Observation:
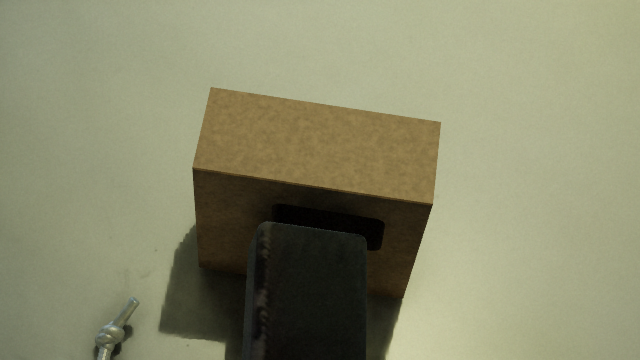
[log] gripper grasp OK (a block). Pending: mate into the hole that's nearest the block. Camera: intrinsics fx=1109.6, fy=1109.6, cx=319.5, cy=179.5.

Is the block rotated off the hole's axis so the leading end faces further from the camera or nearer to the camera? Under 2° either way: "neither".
Nearer

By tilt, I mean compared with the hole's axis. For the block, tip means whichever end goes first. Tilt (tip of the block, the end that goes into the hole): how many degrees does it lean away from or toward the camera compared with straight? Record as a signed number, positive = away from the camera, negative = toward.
-4°

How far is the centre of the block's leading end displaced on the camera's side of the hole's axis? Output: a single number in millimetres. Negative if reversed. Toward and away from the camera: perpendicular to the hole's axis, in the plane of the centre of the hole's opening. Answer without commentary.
2.5

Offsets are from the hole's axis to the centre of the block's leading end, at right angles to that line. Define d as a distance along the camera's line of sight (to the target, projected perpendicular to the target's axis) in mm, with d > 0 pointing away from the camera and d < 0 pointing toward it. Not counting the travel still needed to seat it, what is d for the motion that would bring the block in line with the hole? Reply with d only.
2.5

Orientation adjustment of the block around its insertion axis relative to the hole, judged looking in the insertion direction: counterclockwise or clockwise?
counterclockwise

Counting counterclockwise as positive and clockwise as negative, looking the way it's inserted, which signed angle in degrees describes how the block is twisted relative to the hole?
-11°

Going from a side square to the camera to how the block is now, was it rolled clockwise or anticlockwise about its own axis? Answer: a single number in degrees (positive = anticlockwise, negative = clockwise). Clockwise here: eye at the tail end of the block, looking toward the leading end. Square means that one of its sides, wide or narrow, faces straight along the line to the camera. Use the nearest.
-13

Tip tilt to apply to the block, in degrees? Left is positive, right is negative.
-7°

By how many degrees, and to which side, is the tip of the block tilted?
7° to the left
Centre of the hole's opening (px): (327, 227)
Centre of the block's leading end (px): (307, 237)
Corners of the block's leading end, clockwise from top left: (261, 218), (366, 231), (349, 254), (249, 242)
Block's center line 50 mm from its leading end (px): (303, 346)
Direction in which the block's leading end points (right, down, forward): [0.02, -0.90, 0.44]
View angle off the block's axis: 67°
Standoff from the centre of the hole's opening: 7.6 mm
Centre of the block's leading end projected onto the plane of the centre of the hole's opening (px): (309, 222)
